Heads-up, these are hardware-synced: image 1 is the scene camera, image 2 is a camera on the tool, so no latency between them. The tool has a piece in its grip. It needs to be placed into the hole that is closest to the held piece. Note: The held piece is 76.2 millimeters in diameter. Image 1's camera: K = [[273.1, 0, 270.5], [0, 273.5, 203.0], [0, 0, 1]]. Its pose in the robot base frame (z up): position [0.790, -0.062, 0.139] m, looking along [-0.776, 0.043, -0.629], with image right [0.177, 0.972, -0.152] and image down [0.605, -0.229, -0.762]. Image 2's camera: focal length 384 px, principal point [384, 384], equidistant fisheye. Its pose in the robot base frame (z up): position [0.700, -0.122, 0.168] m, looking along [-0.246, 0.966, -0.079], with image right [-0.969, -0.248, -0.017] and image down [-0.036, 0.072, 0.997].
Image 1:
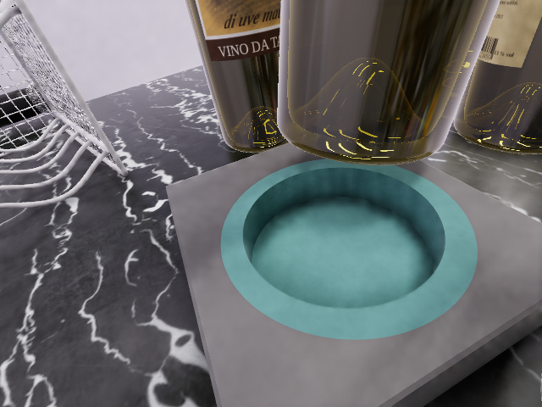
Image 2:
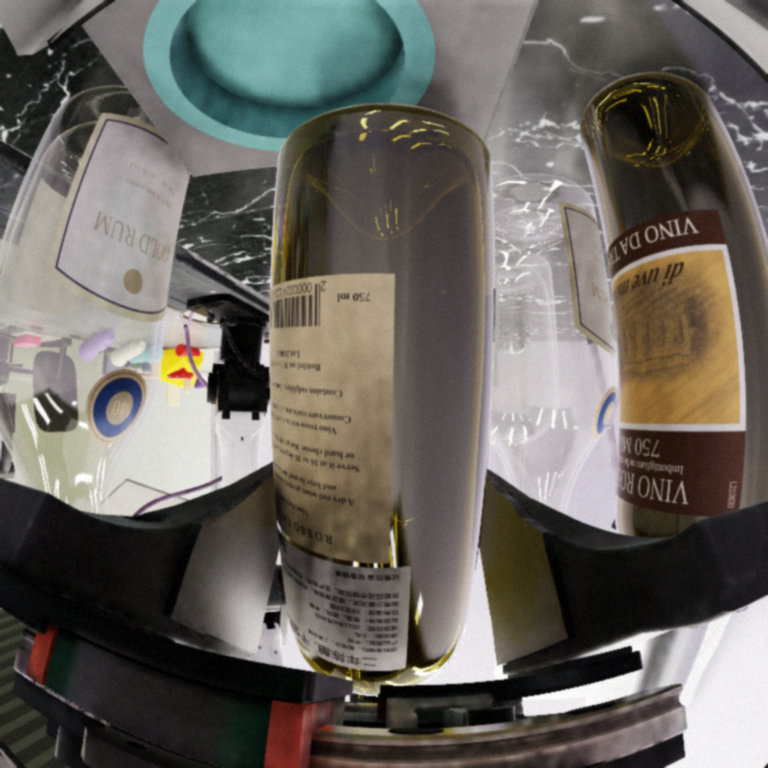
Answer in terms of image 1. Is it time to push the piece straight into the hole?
No. Tilt the piece's back end 8 degrees left and 7 degrees closer to the camera, pivoting on its leading end. Shift the piece 7.1 mm left and 46.2 mm closer to the camera. Then guide it straight in.
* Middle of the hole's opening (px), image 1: [335, 219]
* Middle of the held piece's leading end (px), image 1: [354, 133]
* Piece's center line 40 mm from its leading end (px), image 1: [372, 38]
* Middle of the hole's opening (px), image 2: [284, 67]
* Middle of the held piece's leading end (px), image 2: [384, 155]
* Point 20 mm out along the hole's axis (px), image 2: [274, 107]
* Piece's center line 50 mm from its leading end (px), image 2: [382, 285]
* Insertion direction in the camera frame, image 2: [0.02, -1.00, 0.08]
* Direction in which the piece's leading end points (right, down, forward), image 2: [0.02, -0.99, -0.11]
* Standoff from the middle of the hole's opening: 14.5 mm
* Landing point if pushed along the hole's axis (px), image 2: [385, 127]
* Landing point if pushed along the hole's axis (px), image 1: [353, 159]
